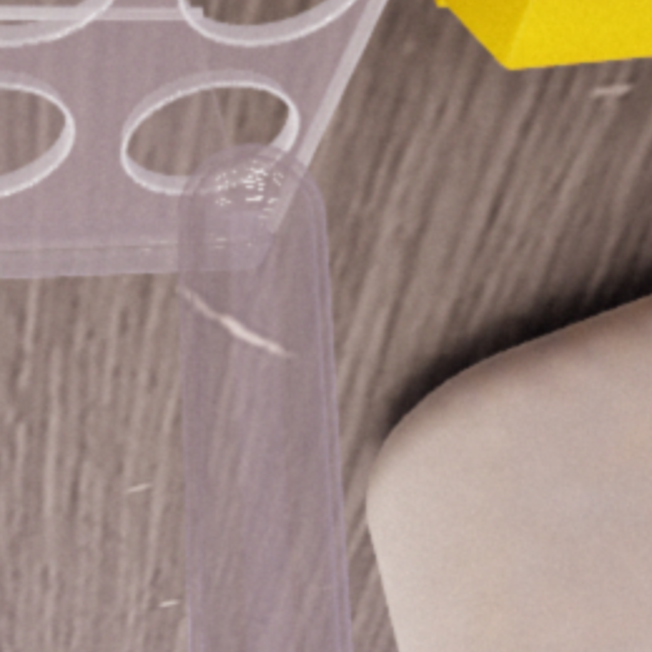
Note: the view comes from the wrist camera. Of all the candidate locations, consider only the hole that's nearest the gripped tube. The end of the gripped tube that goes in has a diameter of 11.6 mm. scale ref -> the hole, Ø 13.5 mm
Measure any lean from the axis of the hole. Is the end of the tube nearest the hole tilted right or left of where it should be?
right
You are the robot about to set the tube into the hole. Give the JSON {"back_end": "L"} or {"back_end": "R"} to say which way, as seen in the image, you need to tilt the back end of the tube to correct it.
{"back_end": "R"}
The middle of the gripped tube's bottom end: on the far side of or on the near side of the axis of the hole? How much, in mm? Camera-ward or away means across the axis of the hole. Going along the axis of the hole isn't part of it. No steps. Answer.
Near side, 1.6 mm
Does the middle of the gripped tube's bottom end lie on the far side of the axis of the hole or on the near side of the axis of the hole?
Near side
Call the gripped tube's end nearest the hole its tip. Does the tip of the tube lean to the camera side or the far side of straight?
It leans to the camera side, by 10°.
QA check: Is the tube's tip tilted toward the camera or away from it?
The tip is tilted 10° toward the camera.
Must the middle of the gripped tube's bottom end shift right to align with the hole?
No
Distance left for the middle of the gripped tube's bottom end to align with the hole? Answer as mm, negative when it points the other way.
2.7
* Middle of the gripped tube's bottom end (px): (248, 150)
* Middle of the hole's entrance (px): (211, 141)
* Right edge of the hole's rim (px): (294, 118)
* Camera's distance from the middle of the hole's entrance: 16.6 cm
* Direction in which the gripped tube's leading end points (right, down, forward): [-0.04, -0.95, 0.31]
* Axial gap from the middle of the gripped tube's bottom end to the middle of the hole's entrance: 2.8 mm
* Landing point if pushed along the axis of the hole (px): (240, 121)
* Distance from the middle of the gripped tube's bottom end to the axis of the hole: 3.1 mm
